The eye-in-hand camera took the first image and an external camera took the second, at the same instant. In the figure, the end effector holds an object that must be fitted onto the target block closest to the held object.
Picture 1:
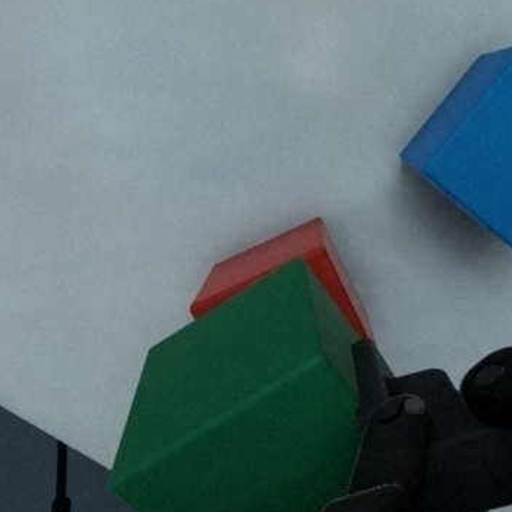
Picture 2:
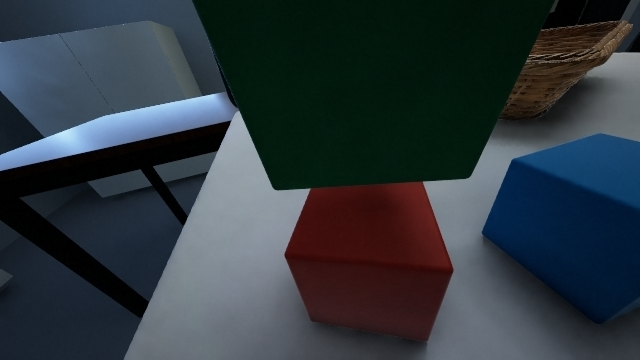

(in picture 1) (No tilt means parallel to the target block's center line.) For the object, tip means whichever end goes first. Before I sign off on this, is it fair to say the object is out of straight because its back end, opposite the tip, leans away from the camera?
Yes

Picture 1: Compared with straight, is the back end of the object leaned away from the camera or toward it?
Away from the camera

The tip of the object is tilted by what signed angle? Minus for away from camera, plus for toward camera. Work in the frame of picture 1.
+6°

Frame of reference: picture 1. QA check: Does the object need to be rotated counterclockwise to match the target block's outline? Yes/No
No

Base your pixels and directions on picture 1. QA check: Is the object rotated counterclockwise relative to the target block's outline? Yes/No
Yes

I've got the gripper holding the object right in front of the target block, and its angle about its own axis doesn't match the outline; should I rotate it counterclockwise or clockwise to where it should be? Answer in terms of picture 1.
Rotate it 7° clockwise.

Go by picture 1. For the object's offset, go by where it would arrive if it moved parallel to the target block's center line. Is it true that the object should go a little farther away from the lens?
Yes

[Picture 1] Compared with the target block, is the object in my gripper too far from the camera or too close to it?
It's too close to the camera.

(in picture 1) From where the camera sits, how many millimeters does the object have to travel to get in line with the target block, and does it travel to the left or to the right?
4.1 mm, to the right

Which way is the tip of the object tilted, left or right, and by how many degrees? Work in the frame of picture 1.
Left, 6 degrees
